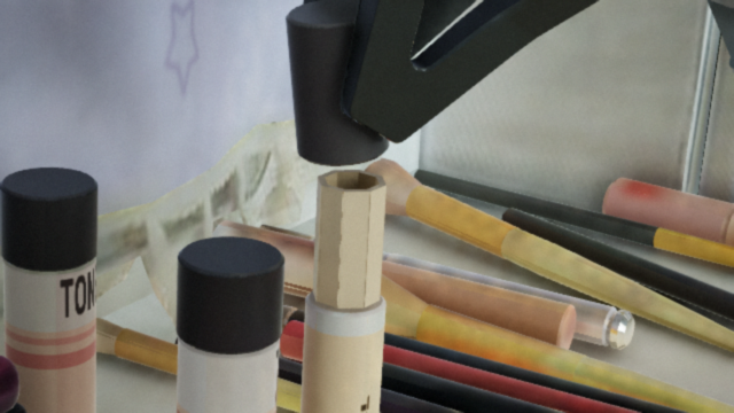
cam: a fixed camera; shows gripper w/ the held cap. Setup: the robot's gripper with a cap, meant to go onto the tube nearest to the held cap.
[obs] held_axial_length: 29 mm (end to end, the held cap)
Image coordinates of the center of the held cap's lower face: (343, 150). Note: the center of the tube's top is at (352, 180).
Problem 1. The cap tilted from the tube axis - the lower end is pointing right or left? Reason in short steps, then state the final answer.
Lower end at (343, 150)
20 mm back along its center line: (336, 55)
If it were straight, that would be at (348, 53)
The difference has a component of 12.3 px left
At about 5.09 px/mm, that's 12.3 / 5.09 = 2.4 mm
Its tail end leans asin(2.4 / 20) = 7° that way, so its lower end points right
So: Right
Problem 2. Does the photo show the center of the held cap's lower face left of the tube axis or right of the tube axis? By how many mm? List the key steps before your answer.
Lower end at (343, 150), tube at (352, 180)
Gap along the axis ≈ 6.5 mm
Pushed straight on, it lands at (342, 180)
Its miss has a component of 10.0 px left
Scale that way ≈ 4.95 px/mm
Offset = 10.0 / 4.95 = 2.0 mm
So: Left, 2.0 mm
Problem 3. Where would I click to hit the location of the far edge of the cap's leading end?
(344, 134)
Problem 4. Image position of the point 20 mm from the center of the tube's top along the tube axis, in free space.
(357, 85)
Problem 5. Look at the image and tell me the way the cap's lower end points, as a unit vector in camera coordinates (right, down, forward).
[0.07, 0.92, 0.39]
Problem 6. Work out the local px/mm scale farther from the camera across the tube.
1.6
